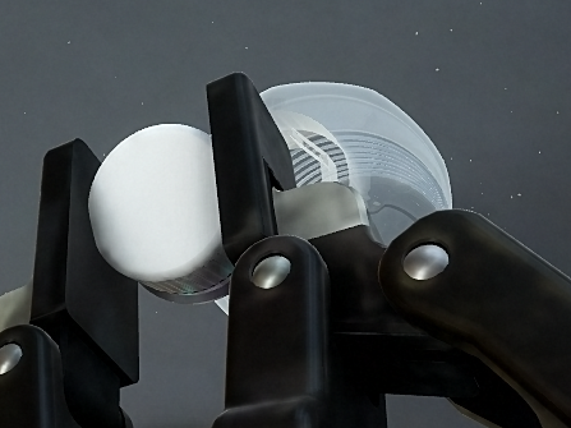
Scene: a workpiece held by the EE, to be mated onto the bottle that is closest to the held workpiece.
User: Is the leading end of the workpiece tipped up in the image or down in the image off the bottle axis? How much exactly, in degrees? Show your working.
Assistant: Leading end at [196, 224]
10 mm back along its center line: [173, 210]
If it were straight, that would be at [179, 217]
The difference has a component of 8.0 px up in the image
At about 6.2 px/mm, that's 8.0 / 6.2 = 1.3 mm
Its back end leans asin(1.3 / 10) = 7° that way, so its leading end points down in the image
Answer: down, 7°
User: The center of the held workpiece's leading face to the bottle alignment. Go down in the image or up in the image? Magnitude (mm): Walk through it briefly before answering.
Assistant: Leading end at [196, 224], bottle at [275, 183]
Gap along the axis ≈ 17.8 mm
Pushed straight on, it lands at [222, 235]
Its miss has a component of 50.1 px down in the image
Scale that way ≈ 5.34 px/mm
Offset = 50.1 / 5.34 = 9.4 mm
Answer: up, 9.4 mm
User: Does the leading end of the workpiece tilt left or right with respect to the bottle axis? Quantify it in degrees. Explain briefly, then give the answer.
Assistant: Leading end at [196, 224]
10 mm back along its center line: [173, 210]
If it were straight, that would be at [179, 217]
The difference has a component of 6.0 px left
At about 5.99 px/mm, that's 6.0 / 5.99 = 1.0 mm
Its back end leans asin(1.0 / 10) = 6° that way, so its leading end points right
Answer: right, 6°
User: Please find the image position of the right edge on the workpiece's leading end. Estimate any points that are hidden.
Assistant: [274, 219]
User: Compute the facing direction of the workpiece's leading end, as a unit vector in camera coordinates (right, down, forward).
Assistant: [0.39, 0.25, 0.89]
